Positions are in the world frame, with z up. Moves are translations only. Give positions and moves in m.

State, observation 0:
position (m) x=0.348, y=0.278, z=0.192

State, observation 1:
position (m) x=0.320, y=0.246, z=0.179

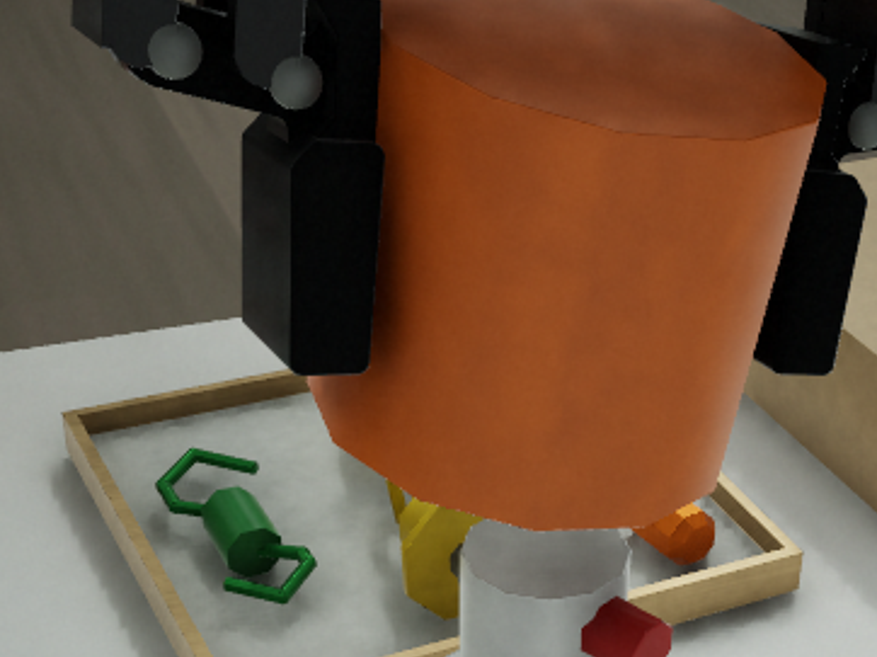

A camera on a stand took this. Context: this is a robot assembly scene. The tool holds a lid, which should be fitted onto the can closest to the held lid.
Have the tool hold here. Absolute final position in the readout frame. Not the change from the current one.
x=0.320, y=0.246, z=0.179

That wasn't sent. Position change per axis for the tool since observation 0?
x=-0.028, y=-0.032, z=-0.013

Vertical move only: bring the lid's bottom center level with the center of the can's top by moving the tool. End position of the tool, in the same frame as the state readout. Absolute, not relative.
x=0.320, y=0.246, z=0.161
